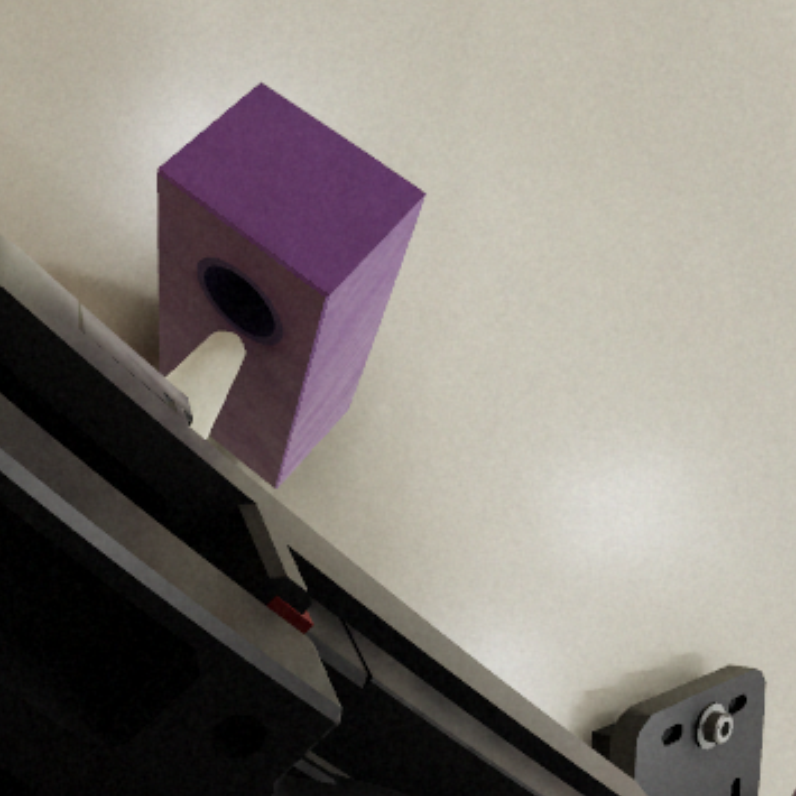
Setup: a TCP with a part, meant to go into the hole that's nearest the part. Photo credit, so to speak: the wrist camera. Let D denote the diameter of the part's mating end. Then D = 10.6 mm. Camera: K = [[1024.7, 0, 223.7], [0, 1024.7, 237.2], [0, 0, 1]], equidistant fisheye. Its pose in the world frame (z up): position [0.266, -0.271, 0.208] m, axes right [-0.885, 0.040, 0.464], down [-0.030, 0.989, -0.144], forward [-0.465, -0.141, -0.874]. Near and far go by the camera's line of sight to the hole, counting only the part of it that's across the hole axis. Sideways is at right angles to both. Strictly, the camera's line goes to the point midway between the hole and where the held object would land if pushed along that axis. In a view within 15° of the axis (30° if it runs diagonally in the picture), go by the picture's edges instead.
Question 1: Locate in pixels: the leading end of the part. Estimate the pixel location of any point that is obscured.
[232, 338]
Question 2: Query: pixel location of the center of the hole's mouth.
[238, 302]
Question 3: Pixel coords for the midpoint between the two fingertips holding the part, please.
[90, 517]
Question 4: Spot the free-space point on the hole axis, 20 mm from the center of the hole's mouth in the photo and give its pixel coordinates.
[155, 383]
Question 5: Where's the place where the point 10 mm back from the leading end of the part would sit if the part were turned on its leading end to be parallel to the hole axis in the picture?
[192, 379]
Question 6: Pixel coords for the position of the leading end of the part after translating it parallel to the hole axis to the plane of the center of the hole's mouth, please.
[250, 321]
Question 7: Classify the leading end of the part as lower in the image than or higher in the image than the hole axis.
Lower
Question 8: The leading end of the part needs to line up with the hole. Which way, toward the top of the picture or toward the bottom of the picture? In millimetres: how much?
3.6 mm up
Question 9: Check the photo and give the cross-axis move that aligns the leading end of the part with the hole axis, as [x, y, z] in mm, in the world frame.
[2.6, -3.2, 1.3]
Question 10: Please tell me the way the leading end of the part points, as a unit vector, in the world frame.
[-0.71, -0.64, -0.31]
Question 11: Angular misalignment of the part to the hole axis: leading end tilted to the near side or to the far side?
Far side
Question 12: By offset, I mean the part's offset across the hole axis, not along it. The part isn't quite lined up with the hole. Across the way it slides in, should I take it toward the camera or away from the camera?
toward
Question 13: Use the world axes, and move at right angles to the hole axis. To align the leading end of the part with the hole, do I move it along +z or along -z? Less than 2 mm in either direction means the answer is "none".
none
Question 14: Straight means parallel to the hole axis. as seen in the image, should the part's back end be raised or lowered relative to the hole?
it should be raised.
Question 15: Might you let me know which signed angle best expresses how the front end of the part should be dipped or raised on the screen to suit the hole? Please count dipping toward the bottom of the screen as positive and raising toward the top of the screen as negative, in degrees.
+7°
